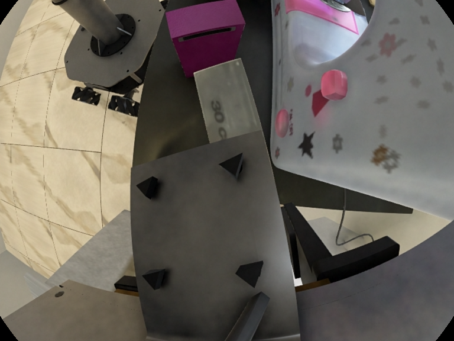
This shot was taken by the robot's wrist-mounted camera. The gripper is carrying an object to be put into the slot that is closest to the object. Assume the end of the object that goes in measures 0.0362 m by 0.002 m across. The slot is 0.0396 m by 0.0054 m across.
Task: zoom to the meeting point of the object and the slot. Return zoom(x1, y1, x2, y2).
zoom(130, 10, 260, 140)
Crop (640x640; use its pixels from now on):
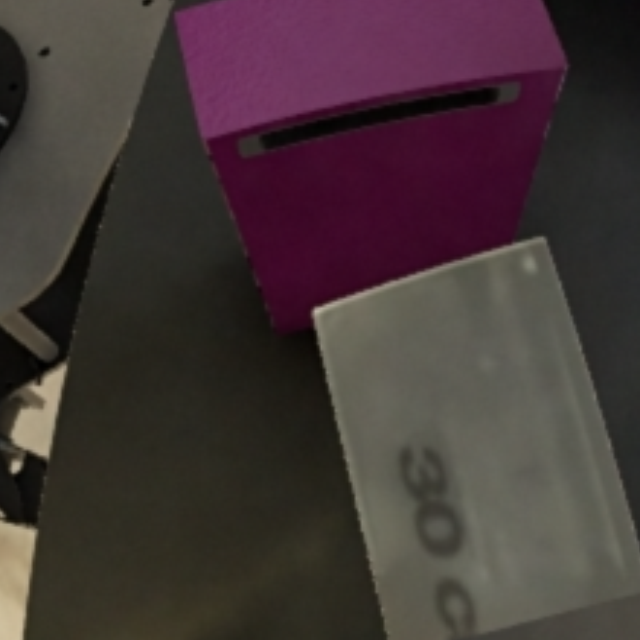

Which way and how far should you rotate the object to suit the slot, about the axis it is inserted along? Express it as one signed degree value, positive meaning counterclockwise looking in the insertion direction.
-14°

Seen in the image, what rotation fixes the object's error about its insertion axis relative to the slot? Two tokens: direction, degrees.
clockwise 14

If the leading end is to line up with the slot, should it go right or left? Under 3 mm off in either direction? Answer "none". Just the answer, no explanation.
none

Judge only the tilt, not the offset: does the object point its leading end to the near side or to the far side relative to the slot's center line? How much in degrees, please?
Far side, 7°

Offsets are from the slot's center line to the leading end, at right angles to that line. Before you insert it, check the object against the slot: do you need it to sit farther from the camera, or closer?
Farther

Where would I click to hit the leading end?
x=426, y=272

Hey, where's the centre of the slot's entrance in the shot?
x=380, y=115

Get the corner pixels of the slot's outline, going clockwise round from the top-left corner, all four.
x=257, y=135, x=500, y=85, x=497, y=102, x=261, y=152

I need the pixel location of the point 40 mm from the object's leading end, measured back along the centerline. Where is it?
x=493, y=517

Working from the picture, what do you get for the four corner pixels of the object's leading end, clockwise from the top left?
x=310, y=308, x=544, y=234, x=545, y=240, x=315, y=314

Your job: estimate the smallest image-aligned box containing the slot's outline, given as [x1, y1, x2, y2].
[257, 85, 500, 152]

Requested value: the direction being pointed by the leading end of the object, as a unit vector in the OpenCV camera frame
[-0.24, -0.97, -0.04]

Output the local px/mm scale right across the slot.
6.3

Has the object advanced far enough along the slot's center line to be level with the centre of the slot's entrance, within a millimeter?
No

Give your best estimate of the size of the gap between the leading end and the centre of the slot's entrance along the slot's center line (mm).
32.4 mm

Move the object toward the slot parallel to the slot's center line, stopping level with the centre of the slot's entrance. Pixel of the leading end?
x=376, y=103
